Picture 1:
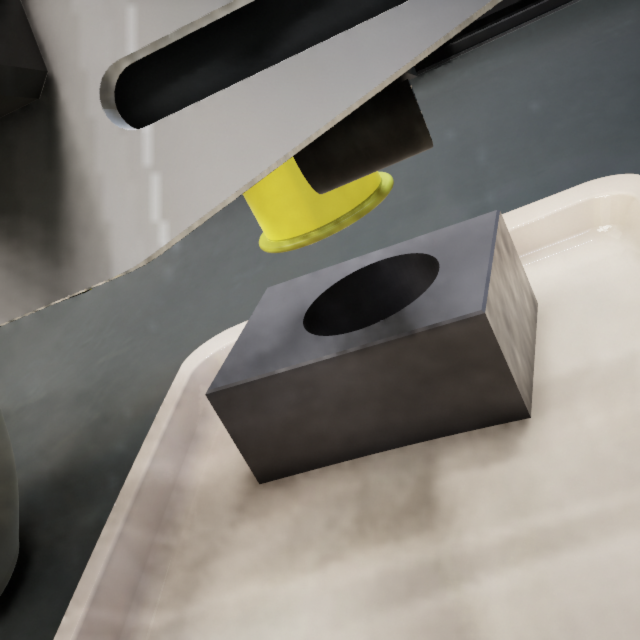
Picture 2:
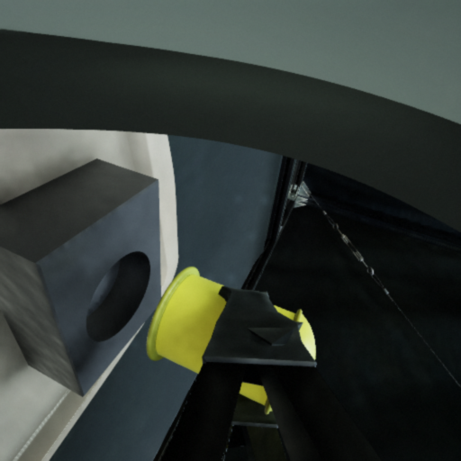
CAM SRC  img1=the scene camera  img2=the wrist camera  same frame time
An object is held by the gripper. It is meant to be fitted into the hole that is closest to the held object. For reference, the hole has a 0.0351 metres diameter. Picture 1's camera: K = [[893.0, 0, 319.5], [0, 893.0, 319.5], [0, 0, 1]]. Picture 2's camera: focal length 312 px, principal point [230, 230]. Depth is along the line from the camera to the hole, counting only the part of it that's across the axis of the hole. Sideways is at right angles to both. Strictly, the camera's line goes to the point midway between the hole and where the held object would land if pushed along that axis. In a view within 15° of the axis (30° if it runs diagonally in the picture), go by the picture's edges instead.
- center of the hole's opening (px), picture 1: [369, 292]
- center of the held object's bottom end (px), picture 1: [327, 214]
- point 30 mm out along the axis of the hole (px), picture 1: [315, 180]
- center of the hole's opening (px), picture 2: [122, 295]
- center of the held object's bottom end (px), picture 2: [174, 311]
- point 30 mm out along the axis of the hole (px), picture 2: [193, 328]
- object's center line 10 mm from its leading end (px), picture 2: [199, 322]
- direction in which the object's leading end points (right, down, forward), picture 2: [-0.91, -0.31, 0.26]
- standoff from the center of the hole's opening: 21 mm
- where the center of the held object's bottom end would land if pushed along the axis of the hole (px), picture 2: [125, 289]
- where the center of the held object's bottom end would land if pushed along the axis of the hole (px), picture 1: [364, 291]
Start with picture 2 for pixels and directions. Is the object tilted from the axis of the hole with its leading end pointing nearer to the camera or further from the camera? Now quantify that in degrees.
1° further
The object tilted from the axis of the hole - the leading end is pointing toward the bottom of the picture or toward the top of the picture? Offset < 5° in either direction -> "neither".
neither
